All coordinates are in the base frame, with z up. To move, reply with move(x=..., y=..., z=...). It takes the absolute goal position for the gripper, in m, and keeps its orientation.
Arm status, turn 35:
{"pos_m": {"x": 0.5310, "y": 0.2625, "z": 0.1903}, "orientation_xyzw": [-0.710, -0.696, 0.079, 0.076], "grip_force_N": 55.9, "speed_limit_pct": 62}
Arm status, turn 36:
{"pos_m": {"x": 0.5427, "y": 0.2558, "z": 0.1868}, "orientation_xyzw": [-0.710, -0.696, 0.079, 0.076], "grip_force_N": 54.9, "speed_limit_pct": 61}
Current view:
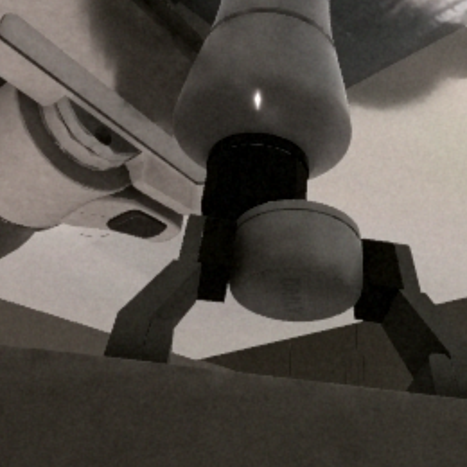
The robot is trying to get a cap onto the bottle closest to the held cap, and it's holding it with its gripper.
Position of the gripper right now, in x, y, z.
{"x": 0.5427, "y": 0.2558, "z": 0.1868}

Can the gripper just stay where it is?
move(x=0.5427, y=0.2558, z=0.1868)

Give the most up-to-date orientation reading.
[-0.710, -0.696, 0.079, 0.076]

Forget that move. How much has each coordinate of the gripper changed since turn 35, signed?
{"x": 0.0117, "y": -0.0067, "z": -0.0035}
